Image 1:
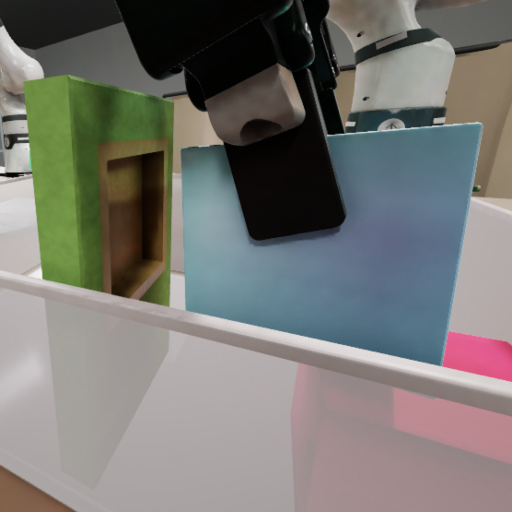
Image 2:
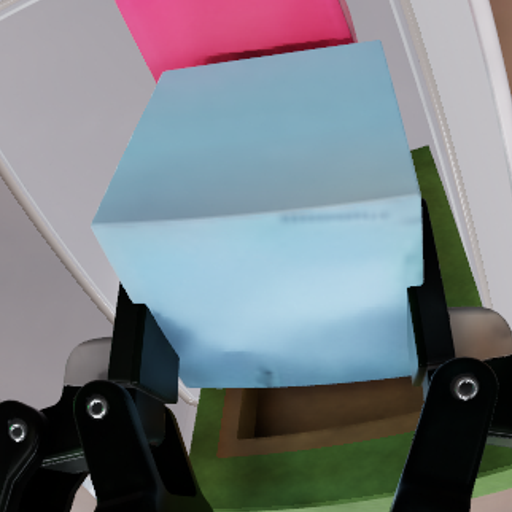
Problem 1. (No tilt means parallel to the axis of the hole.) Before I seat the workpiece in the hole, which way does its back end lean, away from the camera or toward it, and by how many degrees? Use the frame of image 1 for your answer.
Toward the camera, by 11 degrees.
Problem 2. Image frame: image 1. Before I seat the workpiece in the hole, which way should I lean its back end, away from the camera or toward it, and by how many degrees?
Away from the camera, by 11 degrees.
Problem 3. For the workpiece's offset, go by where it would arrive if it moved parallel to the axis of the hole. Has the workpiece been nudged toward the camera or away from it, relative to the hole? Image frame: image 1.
Toward it
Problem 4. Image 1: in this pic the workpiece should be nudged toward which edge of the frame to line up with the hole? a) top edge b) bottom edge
b
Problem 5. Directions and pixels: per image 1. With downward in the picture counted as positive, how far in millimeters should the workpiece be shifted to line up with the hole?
+3.5 mm
